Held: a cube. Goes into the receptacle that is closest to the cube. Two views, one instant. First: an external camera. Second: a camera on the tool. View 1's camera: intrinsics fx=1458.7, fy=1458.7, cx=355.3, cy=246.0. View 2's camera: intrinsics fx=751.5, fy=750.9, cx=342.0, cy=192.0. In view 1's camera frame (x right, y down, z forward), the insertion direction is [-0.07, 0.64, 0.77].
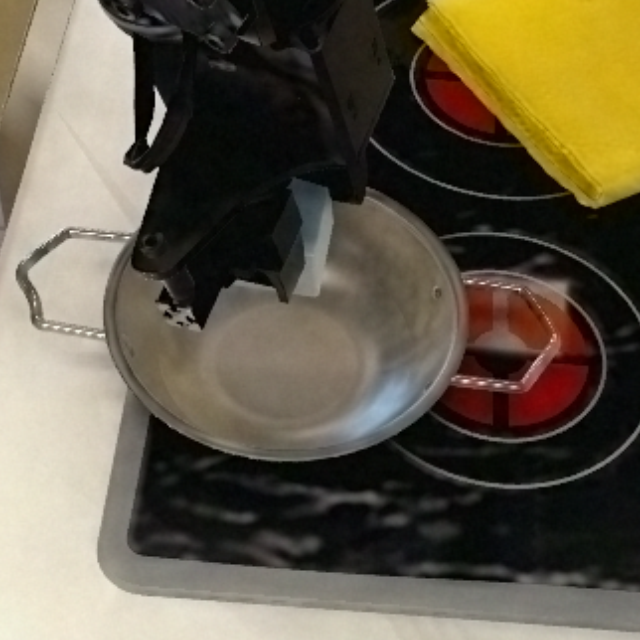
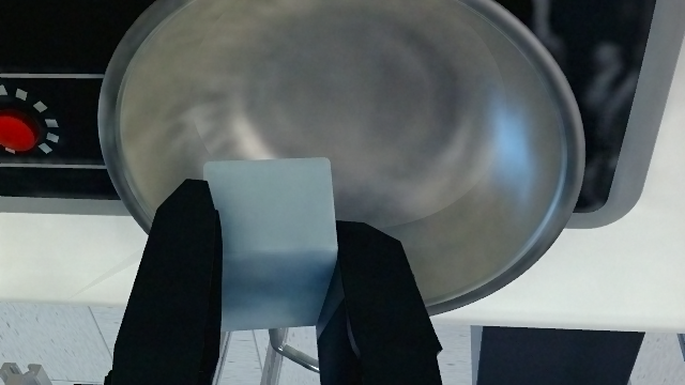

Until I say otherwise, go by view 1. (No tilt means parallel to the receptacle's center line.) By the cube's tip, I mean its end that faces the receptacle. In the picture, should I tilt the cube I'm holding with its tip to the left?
Yes
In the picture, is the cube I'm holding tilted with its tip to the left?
No
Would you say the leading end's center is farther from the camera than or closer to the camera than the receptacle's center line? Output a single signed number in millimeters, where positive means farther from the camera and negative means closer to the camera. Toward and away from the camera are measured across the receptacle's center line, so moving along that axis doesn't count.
13
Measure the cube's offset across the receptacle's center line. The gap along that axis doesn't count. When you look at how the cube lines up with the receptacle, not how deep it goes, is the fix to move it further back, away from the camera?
No
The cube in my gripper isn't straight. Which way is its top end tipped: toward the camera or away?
Toward the camera.
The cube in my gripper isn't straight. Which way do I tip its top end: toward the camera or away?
Away from the camera.
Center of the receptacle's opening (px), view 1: [287, 302]
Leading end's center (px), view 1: [281, 253]
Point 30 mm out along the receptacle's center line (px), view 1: [291, 231]
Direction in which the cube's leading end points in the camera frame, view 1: [0.01, 0.49, 0.87]
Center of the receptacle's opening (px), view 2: [334, 176]
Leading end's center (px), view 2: [269, 201]
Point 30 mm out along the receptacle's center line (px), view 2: [316, 288]
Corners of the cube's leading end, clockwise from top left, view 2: [203, 159], [329, 154], [326, 238], [214, 243]
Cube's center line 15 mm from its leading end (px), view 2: [271, 257]
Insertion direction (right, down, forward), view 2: [0.10, -0.68, 0.73]
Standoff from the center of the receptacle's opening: 5 mm
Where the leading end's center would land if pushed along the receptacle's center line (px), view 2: [272, 186]
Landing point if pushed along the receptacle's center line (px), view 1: [280, 264]
